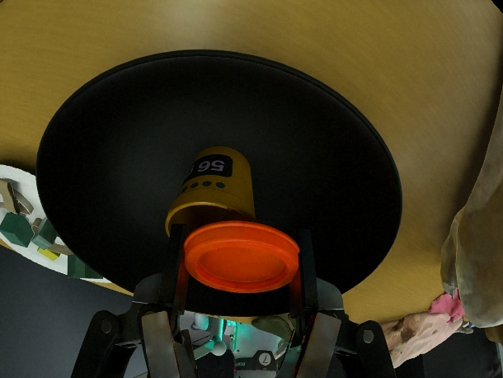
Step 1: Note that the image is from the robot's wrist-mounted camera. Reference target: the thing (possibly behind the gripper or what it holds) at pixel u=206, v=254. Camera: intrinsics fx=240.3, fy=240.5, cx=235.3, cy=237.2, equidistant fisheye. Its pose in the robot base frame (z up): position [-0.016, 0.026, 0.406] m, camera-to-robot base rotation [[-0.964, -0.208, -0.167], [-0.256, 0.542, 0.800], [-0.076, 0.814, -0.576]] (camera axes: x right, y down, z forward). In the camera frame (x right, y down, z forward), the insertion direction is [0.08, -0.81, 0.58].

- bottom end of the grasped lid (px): (241, 255)
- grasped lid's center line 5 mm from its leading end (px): (241, 265)
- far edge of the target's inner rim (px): (207, 309)
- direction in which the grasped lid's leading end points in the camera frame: [0.07, -0.81, 0.58]
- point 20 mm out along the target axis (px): (200, 294)
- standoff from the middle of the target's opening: 1.2 mm
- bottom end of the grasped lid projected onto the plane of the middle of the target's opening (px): (242, 253)
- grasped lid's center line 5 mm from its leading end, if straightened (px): (241, 265)
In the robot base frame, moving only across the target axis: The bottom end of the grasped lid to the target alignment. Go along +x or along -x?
+x
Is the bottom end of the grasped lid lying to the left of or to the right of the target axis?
right
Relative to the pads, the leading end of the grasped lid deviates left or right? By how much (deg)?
right, 2°
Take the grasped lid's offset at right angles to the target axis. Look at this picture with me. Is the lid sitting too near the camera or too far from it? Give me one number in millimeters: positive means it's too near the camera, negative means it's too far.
+4.1 mm
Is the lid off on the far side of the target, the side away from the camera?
No
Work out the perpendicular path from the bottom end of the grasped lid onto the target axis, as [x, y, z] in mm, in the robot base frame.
[15.1, 6.6, 0.0]
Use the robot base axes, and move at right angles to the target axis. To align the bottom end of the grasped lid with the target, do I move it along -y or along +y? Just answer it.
+y
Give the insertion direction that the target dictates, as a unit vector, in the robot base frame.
[0.00, 0.00, -1.00]
